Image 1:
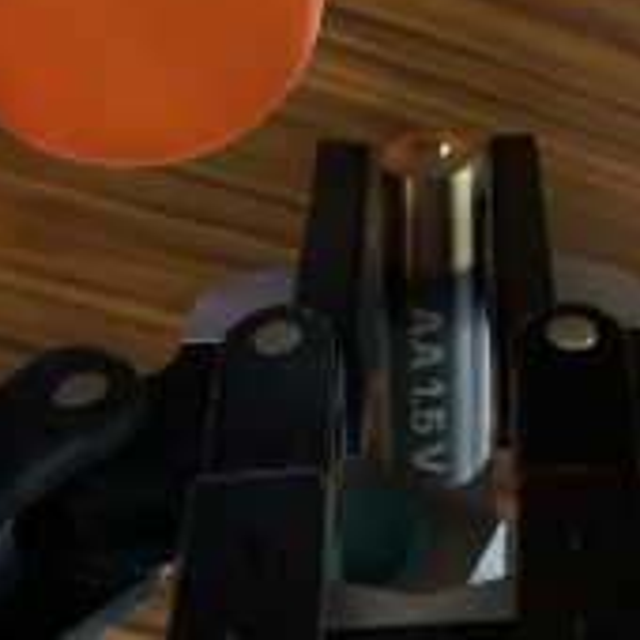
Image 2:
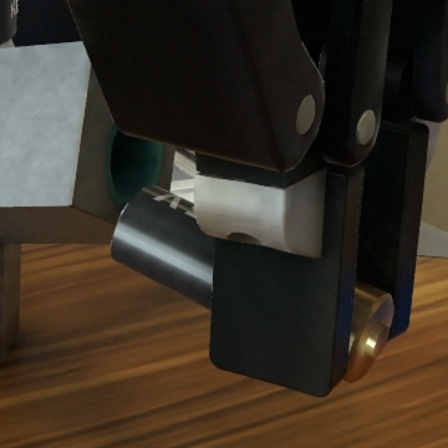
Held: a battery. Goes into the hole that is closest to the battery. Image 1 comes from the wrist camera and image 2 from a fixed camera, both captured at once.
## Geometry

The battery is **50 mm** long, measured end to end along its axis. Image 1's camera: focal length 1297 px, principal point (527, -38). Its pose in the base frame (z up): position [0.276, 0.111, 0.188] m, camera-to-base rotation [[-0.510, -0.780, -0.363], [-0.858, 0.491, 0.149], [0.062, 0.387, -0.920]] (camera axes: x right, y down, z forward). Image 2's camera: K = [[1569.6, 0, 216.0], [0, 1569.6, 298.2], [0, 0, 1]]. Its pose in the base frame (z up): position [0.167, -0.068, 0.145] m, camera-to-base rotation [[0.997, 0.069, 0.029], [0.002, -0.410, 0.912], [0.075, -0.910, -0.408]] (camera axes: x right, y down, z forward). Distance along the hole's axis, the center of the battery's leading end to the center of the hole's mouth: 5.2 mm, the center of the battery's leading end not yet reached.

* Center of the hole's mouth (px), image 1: (359, 549)
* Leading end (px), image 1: (436, 465)
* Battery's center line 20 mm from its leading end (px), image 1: (435, 339)
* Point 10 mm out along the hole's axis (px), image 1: (355, 511)
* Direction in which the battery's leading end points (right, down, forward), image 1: [-0.01, 0.97, 0.25]
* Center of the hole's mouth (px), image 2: (134, 156)
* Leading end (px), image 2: (132, 221)
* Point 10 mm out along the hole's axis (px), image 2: (180, 155)
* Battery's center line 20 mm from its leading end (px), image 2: (229, 267)
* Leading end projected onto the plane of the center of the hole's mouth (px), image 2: (108, 221)
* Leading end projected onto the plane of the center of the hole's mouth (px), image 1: (437, 485)

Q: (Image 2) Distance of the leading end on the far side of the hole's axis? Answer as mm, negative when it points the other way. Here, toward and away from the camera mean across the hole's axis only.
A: -8

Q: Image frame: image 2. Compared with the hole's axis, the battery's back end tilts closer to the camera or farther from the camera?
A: Farther

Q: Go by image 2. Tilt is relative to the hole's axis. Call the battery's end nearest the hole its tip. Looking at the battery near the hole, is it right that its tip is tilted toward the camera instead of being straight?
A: Yes

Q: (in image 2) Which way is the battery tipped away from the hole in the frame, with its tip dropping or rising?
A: rising
